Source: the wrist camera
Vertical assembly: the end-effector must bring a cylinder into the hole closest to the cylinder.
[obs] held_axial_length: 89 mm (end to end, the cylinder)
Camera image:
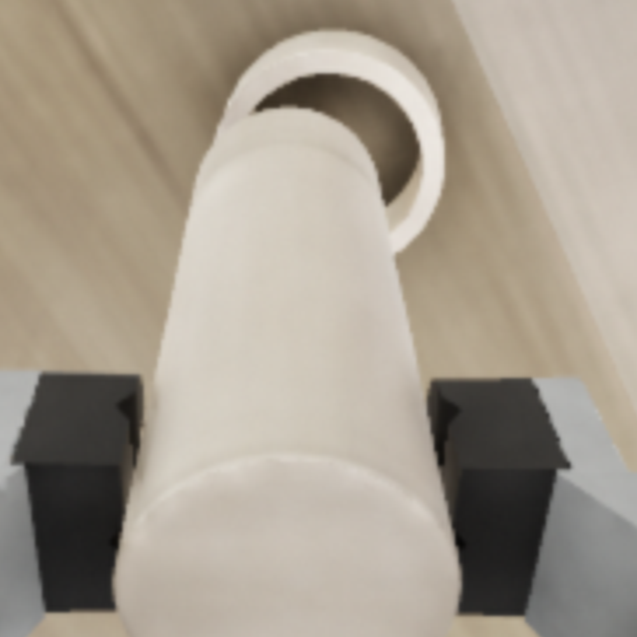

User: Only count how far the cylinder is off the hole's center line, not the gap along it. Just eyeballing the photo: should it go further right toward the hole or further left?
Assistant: It should go further right.
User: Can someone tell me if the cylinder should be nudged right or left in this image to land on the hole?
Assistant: It should be nudged right.
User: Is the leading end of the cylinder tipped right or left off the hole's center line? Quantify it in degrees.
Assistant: left, 6°
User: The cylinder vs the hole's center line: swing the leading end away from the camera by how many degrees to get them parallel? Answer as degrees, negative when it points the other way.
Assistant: -1
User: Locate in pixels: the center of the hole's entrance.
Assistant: (327, 168)
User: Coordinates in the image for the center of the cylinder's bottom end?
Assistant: (286, 196)
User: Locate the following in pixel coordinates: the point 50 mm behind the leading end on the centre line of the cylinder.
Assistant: (289, 356)
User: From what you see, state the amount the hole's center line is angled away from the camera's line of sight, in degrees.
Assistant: 21°
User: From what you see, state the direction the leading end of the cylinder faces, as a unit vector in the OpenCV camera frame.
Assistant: [0.01, -0.51, 0.86]
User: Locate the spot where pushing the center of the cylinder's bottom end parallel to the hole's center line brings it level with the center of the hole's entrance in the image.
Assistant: (294, 163)
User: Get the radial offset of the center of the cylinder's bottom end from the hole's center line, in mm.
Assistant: 6 mm
